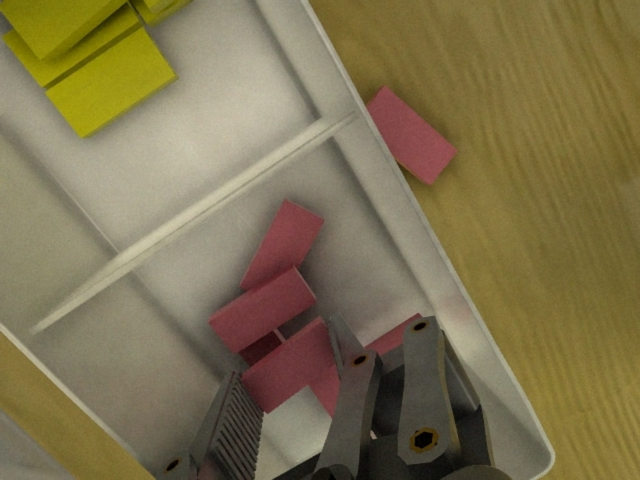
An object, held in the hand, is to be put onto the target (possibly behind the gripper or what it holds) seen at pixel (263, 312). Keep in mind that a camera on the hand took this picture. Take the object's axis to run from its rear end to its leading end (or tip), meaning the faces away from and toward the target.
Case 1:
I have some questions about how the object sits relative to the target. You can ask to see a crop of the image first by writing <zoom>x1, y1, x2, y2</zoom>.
<zoom>100, 140, 420, 460</zoom>
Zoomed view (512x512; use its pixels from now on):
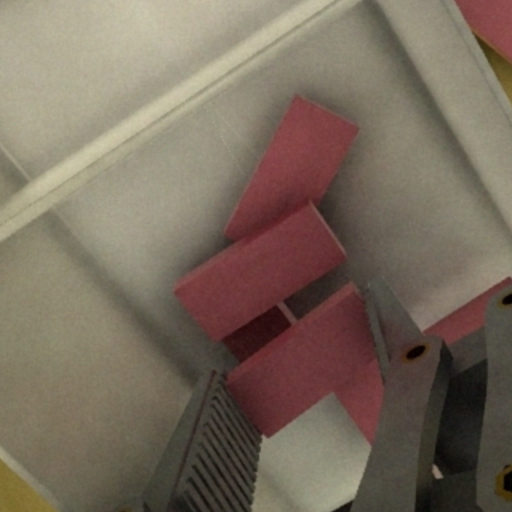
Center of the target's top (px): (261, 275)
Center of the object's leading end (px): (309, 353)
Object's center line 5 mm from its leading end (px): (309, 362)
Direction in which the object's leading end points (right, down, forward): [-0.09, -0.19, 0.98]
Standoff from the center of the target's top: 3.8 mm
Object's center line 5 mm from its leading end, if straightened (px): (310, 363)
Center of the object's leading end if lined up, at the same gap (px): (261, 281)
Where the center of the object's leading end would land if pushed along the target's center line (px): (308, 346)
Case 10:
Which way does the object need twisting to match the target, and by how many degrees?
Clockwise, 5°
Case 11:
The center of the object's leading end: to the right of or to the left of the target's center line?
Right
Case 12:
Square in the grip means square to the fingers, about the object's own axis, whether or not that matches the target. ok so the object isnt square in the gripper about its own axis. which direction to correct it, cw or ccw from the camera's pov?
cw
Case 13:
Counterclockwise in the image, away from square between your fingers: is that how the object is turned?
Yes
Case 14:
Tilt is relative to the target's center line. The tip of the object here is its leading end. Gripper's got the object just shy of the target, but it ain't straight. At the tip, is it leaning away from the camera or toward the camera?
Away
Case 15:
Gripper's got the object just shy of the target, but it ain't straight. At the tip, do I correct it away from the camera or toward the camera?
Toward
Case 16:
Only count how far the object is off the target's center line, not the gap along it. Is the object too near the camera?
No
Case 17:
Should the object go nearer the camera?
Yes
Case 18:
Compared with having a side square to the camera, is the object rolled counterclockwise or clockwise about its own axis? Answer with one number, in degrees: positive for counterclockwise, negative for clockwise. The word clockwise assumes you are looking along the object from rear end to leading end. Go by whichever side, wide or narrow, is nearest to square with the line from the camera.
35
